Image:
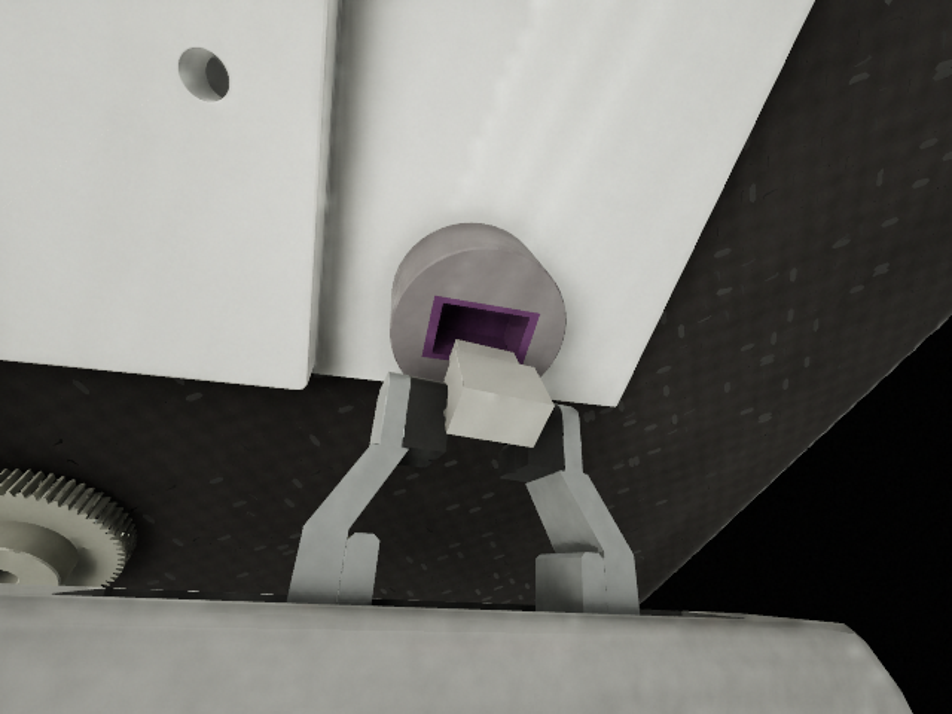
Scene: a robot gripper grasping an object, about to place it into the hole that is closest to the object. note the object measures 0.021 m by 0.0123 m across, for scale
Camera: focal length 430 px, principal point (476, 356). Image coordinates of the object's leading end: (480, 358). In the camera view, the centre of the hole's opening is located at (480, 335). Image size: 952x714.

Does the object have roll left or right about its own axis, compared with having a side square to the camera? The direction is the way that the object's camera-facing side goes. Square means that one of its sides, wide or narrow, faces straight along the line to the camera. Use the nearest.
right

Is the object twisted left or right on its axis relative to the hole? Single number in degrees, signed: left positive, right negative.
-5.4

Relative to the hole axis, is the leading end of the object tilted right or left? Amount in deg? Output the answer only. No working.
0.8 deg left

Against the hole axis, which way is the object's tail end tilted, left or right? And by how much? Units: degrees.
0.8 deg right

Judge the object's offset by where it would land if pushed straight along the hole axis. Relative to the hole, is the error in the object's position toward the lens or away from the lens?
Away from the lens

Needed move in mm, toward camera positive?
5 mm
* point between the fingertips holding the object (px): (478, 393)
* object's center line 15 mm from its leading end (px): (491, 390)
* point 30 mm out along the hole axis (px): (503, 403)
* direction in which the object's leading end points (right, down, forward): [-0.16, -0.50, 0.85]
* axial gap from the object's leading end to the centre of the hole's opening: 3 mm
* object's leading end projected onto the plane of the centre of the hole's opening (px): (478, 353)
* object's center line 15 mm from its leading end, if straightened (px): (490, 391)
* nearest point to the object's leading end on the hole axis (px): (482, 340)
